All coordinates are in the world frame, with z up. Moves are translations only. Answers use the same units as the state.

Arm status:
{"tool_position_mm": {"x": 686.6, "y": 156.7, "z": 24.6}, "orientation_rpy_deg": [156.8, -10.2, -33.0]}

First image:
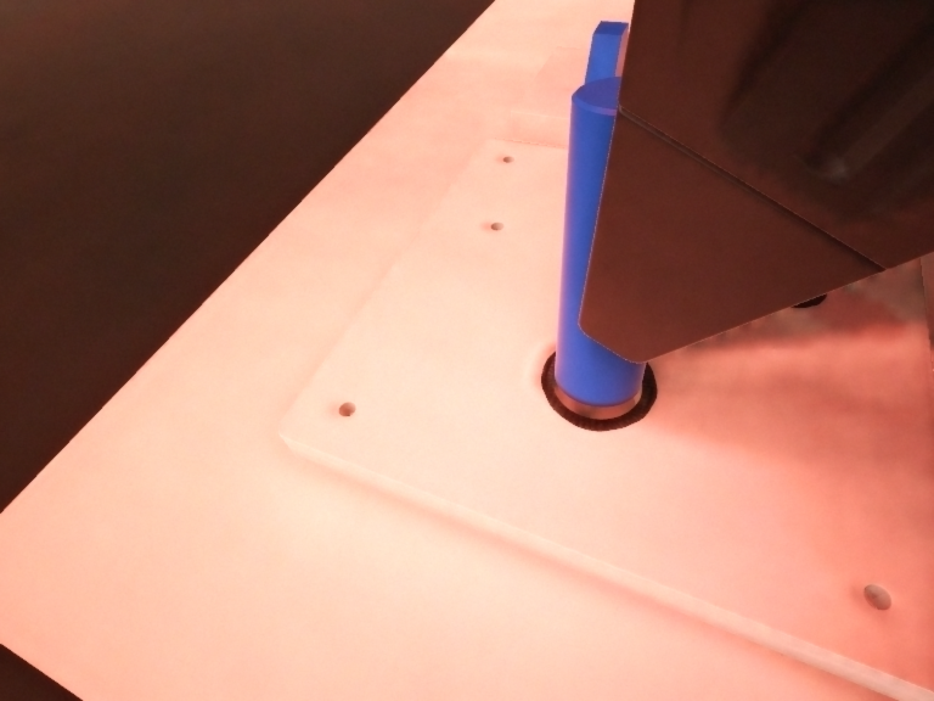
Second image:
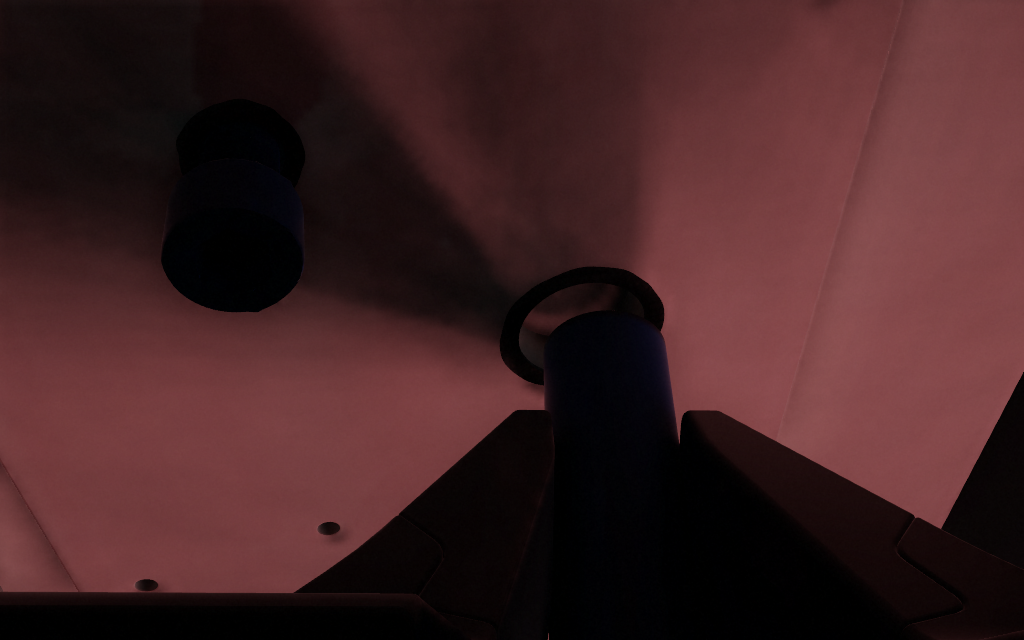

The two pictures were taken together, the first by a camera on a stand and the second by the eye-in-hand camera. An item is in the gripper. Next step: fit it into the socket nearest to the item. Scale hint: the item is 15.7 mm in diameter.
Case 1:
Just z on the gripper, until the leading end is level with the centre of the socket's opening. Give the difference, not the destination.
{"x": 0.0, "y": 0.0, "z": -3.9}
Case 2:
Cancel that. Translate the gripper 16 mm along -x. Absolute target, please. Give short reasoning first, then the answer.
Now at {"x": 686.6, "y": 156.7, "z": 24.6}
Move by {"x": -16.0, "y": 0.0, "z": 0.0}
x: 686.6 - 16.0 = 670.6
y: 156.7 + 0.0 = 156.7
z: 24.6 + 0.0 = 24.6
Final answer: {"x": 670.6, "y": 156.7, "z": 24.6}
